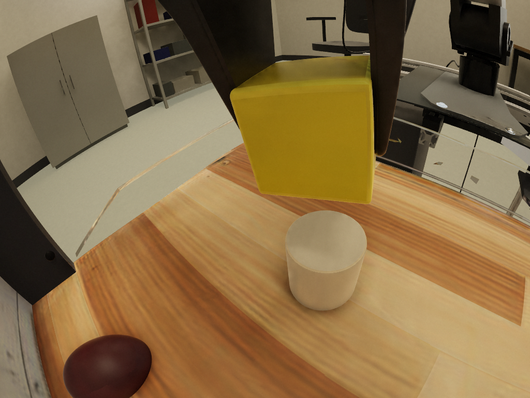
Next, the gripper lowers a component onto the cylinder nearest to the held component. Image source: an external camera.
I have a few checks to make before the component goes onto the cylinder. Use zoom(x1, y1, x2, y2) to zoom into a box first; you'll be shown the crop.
zoom(170, 80, 460, 370)
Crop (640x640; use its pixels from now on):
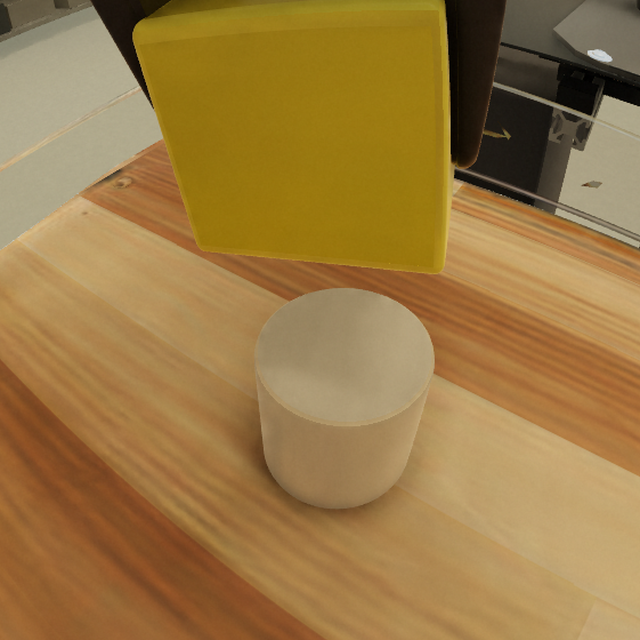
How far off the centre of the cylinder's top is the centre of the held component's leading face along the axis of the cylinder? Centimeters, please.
2.58 cm
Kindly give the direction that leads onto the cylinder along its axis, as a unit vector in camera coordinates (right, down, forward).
[0.13, 0.76, 0.63]
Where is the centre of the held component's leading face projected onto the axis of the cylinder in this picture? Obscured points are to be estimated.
x=352, y=210
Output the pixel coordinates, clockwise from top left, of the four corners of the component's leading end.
x=271, y=136, x=456, y=143, x=442, y=282, x=197, y=256
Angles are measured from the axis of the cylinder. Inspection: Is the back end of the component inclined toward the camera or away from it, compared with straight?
The back end is inclined 2° toward the camera.
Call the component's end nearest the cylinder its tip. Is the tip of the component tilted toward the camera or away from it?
away
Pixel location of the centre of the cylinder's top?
x=345, y=347
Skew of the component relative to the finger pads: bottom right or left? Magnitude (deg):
0°
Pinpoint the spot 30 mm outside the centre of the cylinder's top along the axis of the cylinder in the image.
x=353, y=181
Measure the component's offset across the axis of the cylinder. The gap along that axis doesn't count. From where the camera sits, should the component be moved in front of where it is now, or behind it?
in front
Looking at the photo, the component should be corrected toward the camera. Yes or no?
Yes
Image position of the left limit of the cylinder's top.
x=254, y=341
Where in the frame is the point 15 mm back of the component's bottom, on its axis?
x=327, y=88
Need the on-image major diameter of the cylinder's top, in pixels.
182 px
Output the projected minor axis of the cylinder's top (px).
138 px
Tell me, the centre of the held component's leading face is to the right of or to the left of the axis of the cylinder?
Left
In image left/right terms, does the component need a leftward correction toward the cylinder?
No
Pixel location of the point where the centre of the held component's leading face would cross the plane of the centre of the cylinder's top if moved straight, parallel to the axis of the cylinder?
x=337, y=329
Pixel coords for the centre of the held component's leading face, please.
x=341, y=193
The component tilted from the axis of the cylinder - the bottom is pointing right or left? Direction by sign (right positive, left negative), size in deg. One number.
6
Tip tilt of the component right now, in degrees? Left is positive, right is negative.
-6°
